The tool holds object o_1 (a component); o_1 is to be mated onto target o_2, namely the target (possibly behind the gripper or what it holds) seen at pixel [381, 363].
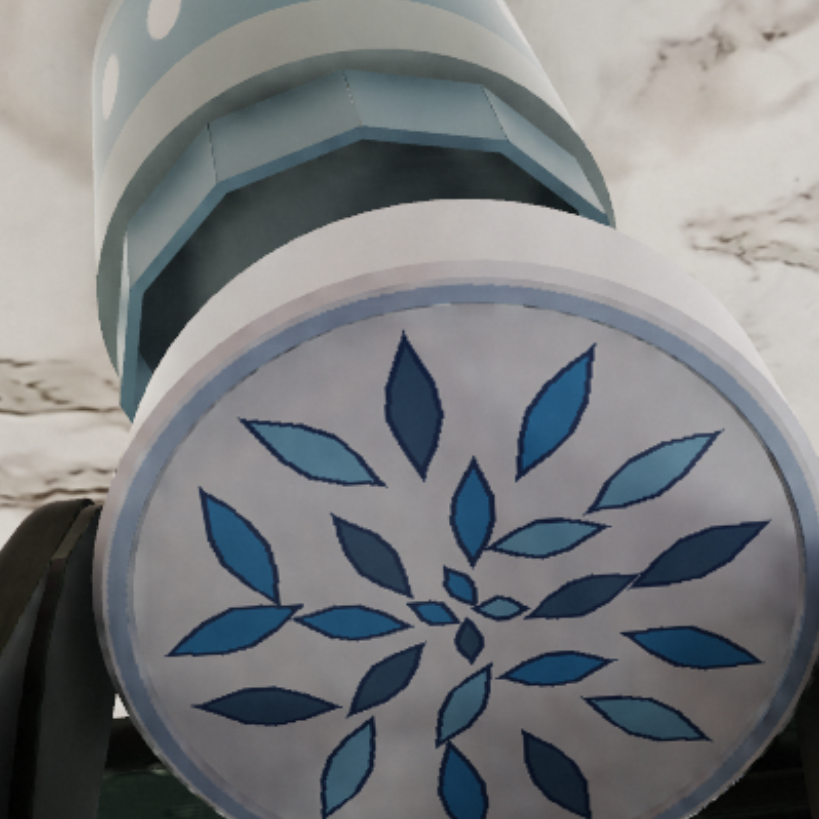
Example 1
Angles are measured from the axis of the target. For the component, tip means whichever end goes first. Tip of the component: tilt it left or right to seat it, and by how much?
Left by 6°

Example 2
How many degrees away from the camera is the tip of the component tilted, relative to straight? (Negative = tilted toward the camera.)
15°
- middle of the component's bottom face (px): [459, 523]
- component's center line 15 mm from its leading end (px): [467, 612]
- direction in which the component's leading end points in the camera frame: [-0.02, -0.47, 0.88]
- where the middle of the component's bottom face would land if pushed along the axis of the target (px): [409, 358]
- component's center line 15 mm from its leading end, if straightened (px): [494, 640]
